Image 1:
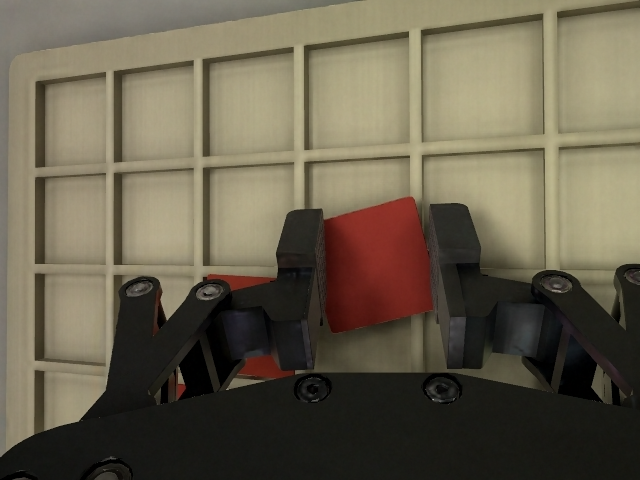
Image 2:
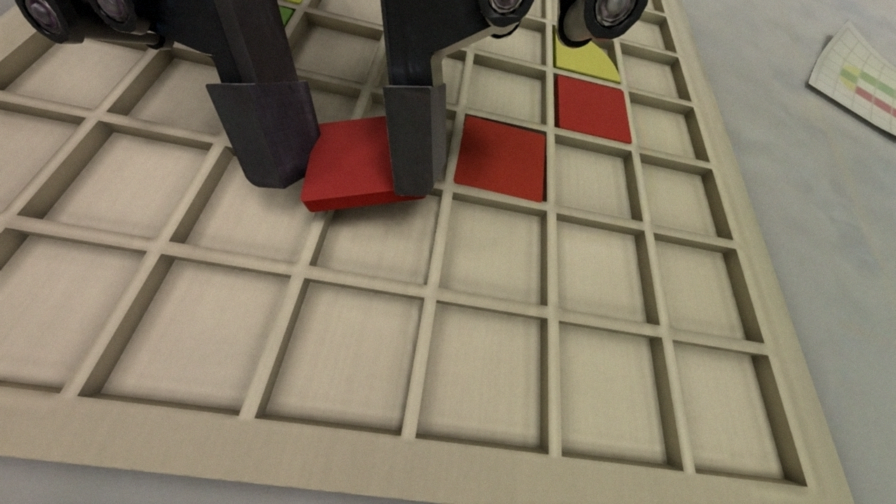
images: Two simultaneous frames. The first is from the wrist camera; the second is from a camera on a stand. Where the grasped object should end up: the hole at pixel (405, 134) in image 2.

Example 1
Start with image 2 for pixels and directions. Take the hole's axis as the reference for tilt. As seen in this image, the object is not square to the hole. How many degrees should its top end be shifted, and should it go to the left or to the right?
9.5 degrees, to the right
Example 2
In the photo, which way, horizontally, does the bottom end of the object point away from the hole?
Right
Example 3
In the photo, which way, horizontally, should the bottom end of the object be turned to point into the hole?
Left
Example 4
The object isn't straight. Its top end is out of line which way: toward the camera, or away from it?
away
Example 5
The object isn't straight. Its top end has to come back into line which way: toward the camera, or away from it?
toward
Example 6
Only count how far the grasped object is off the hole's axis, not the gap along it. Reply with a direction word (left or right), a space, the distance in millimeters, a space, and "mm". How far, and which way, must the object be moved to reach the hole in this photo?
right 9.9 mm
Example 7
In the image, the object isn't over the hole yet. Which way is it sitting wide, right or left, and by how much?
Left, 9.9 mm
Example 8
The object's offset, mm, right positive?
-9.9 mm
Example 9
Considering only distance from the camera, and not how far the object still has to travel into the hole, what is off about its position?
It is too close to the camera
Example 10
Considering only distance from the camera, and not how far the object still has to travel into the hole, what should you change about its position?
Move it farther from the camera
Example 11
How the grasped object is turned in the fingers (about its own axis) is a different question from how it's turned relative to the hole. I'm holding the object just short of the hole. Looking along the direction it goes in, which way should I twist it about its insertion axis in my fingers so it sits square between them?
Clockwise
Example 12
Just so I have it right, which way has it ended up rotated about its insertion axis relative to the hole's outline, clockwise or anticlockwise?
Anticlockwise
